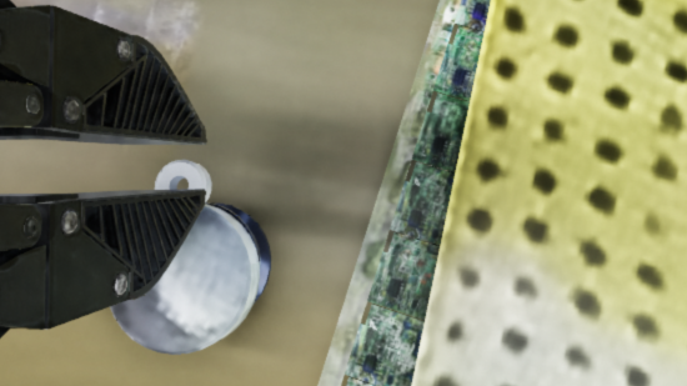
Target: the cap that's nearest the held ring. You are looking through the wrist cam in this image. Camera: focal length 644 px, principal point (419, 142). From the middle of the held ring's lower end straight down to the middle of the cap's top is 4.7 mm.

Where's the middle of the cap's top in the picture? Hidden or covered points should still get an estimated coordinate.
(176, 277)

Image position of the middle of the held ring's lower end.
(186, 187)

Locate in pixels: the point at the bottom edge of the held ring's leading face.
(186, 213)

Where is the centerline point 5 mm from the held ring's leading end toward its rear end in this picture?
(178, 185)

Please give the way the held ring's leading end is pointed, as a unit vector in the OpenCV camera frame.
[0.08, 0.17, 0.98]

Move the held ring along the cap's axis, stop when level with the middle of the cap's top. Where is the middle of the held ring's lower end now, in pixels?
(192, 188)

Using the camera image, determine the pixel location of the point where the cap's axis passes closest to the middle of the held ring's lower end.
(169, 279)

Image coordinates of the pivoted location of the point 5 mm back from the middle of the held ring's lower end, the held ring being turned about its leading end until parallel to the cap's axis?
(178, 186)

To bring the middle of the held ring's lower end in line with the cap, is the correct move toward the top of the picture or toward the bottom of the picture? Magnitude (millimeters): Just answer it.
down, 27 mm

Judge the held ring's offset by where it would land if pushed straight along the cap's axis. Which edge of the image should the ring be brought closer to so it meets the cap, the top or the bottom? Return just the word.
bottom

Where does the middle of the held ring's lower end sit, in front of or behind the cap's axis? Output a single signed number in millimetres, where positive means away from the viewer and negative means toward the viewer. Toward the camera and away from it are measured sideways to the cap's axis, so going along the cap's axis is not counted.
-6

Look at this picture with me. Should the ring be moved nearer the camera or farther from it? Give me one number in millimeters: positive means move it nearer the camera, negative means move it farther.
-6 mm
